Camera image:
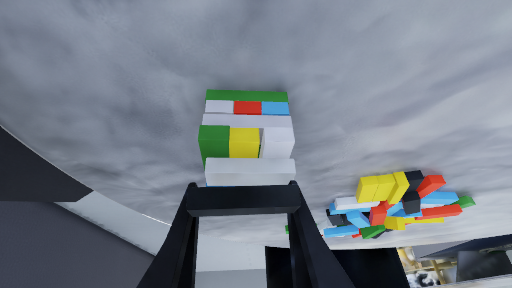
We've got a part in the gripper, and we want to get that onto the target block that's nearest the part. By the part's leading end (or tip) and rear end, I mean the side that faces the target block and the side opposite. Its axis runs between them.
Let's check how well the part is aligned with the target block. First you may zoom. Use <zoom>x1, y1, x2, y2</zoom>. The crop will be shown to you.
<zoom>130, 60, 320, 250</zoom>
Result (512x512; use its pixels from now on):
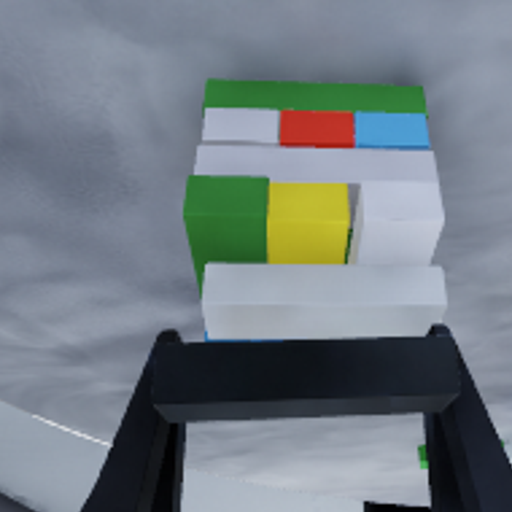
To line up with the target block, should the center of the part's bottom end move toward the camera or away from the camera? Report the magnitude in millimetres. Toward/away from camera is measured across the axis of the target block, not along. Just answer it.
toward, 0.2 mm
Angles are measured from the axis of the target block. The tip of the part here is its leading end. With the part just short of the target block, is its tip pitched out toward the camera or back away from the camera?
Out toward the camera
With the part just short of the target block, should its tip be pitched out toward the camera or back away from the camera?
Back away from the camera
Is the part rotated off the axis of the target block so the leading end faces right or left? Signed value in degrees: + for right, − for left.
-1
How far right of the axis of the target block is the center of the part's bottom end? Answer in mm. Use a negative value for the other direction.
-0.3
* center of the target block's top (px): (307, 243)
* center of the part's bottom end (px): (306, 352)
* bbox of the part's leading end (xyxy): [155, 334, 454, 368]
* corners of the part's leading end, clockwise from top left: (155, 342), (454, 334), (435, 360), (171, 368)
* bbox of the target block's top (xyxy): [265, 220, 352, 265]
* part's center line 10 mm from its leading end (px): (308, 407)
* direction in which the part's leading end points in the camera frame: [-0.05, -0.88, 0.47]
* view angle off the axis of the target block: 56 degrees
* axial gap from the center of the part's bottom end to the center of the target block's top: 23.7 mm
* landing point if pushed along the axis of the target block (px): (306, 244)
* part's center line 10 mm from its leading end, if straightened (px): (307, 405)
